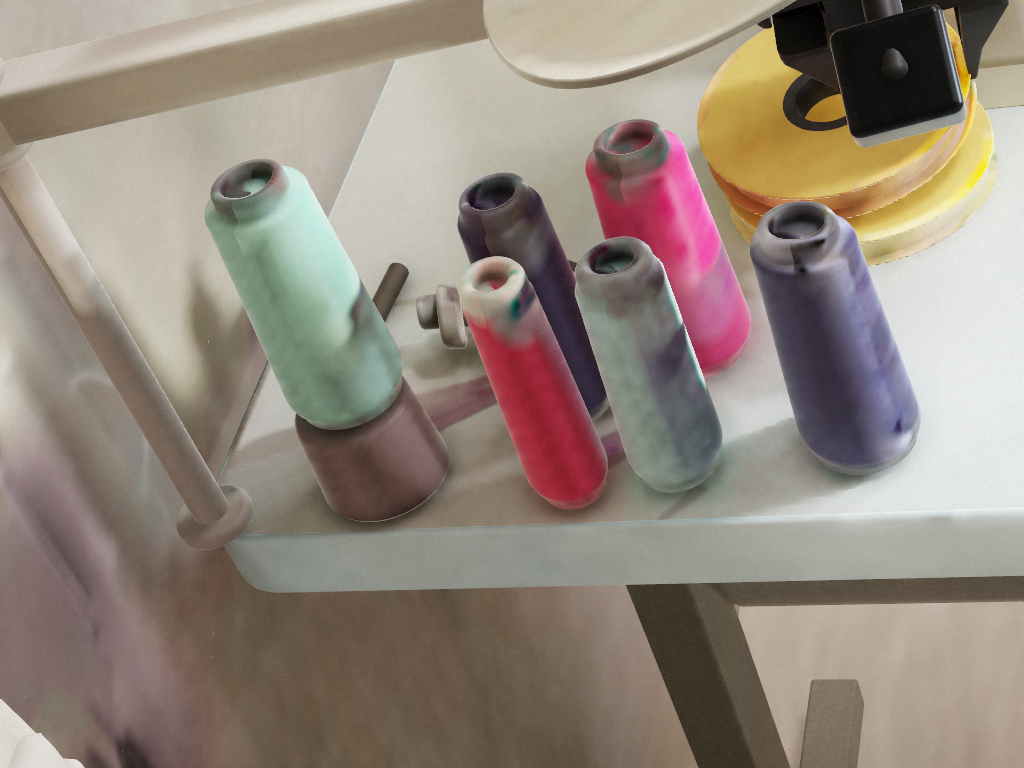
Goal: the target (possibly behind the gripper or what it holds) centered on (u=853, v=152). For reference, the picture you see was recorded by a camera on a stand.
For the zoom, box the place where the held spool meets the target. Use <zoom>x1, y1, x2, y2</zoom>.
<zoom>494, 0, 1024, 530</zoom>
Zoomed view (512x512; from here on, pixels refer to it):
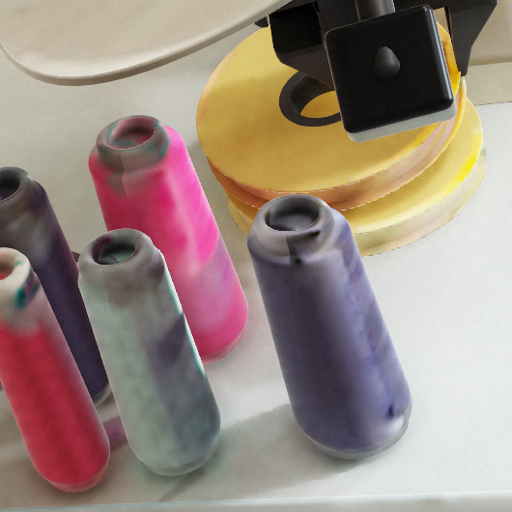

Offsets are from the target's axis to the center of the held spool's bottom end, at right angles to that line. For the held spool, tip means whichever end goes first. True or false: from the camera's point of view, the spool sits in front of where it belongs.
False

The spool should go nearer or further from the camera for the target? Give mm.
Nearer, 7 mm.

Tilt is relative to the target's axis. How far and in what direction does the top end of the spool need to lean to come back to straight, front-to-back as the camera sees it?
7° away from the camera

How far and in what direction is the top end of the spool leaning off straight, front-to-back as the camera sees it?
7° toward the camera

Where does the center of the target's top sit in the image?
x=347, y=147

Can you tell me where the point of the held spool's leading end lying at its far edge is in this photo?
x=312, y=31

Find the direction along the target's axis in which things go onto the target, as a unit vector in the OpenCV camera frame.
[0.29, 0.70, 0.65]

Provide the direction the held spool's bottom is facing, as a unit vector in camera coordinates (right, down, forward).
[0.36, 0.59, 0.72]

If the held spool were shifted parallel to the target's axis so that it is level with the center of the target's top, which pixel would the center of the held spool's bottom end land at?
x=338, y=139

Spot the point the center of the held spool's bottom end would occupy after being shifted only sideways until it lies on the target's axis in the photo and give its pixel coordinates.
x=342, y=123
